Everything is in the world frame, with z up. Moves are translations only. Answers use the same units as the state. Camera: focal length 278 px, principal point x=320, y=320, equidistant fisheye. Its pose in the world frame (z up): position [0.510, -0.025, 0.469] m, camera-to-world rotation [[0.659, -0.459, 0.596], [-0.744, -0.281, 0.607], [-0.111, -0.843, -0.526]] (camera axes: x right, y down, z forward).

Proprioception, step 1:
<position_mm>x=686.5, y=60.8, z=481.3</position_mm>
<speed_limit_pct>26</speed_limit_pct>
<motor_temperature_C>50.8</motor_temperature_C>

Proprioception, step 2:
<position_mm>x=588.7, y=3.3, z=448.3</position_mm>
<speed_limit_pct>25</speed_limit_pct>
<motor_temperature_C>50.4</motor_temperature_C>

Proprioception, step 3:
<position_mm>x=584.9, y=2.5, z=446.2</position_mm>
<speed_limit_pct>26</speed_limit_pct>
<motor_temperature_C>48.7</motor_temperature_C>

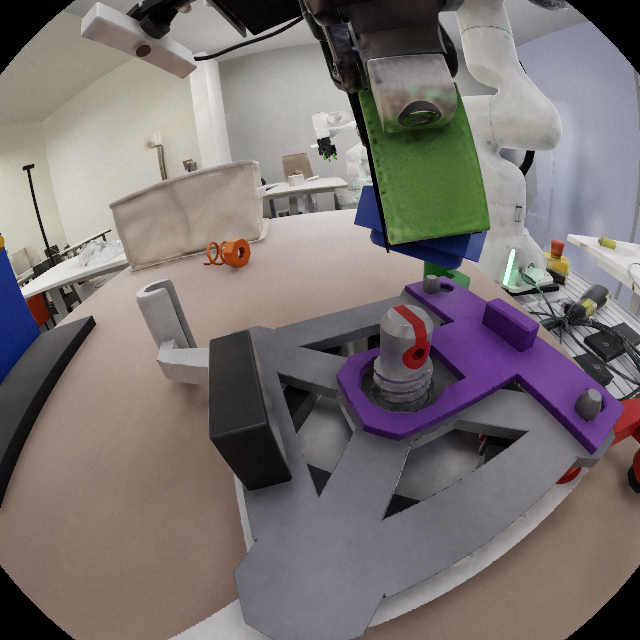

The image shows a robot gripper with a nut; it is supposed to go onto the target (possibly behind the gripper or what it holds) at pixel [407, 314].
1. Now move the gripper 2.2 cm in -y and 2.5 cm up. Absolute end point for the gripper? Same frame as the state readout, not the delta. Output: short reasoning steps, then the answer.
Now at x=584.9, y=2.5, z=446.2
Move by x=0.0, y=-22.0, z=25.0
x: 584.9 + 0.0 = 584.9
y: 2.5 - 22.0 = -19.5
z: 446.2 + 25.0 = 471.2
=> x=584.9, y=-19.5, z=471.2
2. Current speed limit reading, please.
26%
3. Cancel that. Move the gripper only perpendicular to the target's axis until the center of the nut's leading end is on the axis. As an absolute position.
x=577.0, y=0.4, z=446.2
